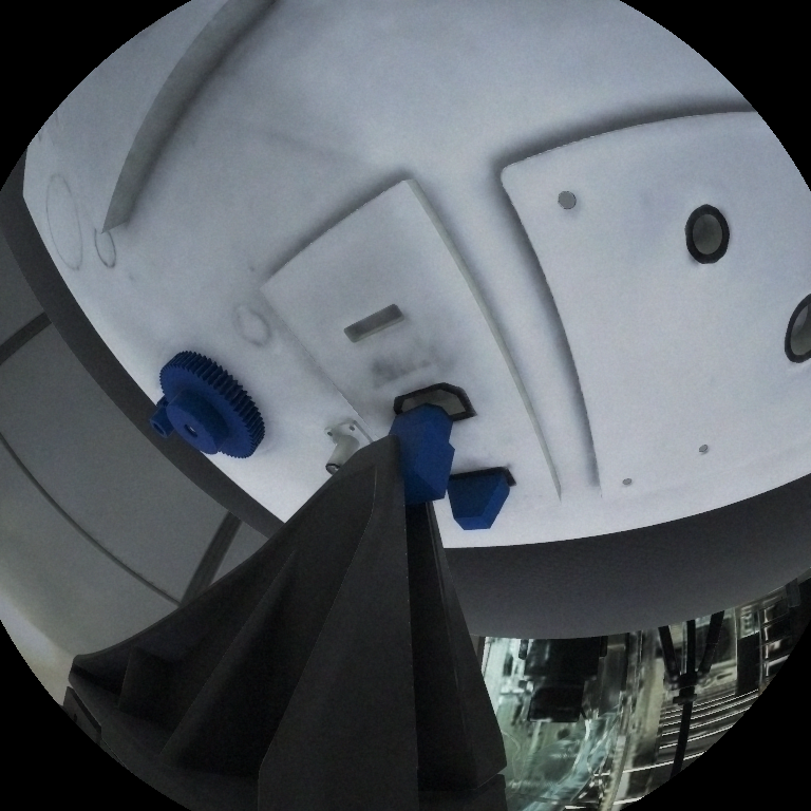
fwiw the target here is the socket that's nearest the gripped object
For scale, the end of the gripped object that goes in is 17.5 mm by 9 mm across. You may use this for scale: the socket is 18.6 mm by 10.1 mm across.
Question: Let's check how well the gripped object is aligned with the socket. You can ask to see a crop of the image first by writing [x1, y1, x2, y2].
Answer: [340, 380, 500, 540]
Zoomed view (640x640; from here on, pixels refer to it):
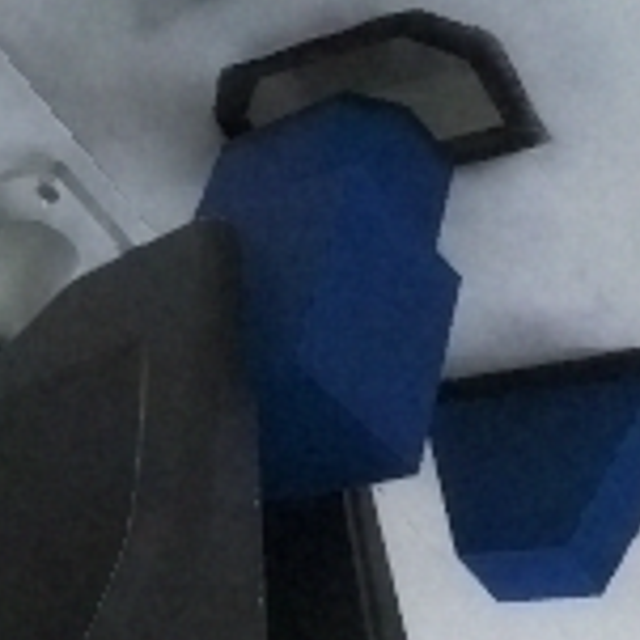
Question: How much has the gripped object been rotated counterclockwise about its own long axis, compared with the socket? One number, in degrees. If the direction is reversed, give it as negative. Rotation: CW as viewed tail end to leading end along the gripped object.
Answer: 8
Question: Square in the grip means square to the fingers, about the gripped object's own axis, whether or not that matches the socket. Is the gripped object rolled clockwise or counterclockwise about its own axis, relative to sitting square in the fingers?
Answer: Counterclockwise
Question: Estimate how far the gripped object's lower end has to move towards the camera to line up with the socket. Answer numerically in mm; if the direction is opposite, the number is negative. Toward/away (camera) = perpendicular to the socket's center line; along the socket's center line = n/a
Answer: 3.5
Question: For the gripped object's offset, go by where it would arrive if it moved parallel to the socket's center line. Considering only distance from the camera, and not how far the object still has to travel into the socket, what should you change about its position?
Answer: Move it closer to the camera
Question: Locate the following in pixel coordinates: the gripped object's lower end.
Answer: (321, 158)
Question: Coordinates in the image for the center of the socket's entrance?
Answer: (361, 109)
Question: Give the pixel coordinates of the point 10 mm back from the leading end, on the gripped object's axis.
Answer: (286, 264)
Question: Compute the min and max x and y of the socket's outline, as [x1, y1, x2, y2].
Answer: [246, 40, 501, 182]
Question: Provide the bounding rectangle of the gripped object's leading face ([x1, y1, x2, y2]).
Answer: [221, 93, 448, 230]
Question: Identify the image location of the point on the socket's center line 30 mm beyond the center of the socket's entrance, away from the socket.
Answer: (246, 472)
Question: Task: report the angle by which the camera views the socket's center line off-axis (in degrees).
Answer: 45
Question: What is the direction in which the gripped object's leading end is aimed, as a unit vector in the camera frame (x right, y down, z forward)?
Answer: [0.26, -0.67, 0.70]
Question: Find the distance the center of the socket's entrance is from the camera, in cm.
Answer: 9.0 cm
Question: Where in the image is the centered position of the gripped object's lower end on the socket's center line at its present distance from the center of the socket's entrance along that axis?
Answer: (354, 133)
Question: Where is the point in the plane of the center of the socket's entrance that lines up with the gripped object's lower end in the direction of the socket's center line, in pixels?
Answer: (328, 135)
